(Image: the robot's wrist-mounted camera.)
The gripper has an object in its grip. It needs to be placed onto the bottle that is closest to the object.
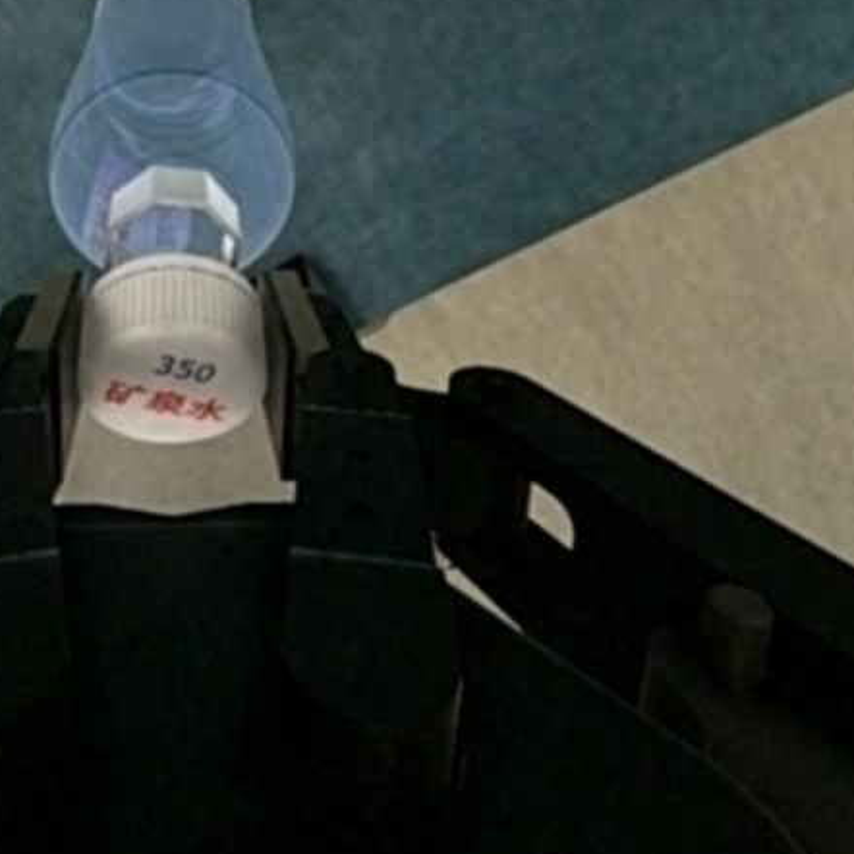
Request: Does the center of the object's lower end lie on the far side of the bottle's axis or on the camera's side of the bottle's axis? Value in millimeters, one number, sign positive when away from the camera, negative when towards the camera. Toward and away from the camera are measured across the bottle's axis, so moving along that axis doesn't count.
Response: 6.6

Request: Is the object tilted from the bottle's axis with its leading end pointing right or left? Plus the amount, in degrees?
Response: 0°

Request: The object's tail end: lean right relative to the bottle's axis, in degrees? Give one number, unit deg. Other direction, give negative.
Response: 0

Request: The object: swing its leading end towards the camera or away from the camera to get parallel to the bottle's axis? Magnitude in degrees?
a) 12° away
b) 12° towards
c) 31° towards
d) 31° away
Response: a

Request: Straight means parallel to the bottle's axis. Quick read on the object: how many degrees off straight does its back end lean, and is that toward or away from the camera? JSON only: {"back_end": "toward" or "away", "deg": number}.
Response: {"back_end": "away", "deg": 12}
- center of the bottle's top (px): (172, 257)
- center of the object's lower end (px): (172, 316)
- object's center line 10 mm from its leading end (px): (172, 359)
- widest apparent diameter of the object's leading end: 177 px
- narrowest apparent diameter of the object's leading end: 119 px
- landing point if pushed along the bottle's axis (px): (172, 285)
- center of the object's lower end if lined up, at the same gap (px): (172, 286)
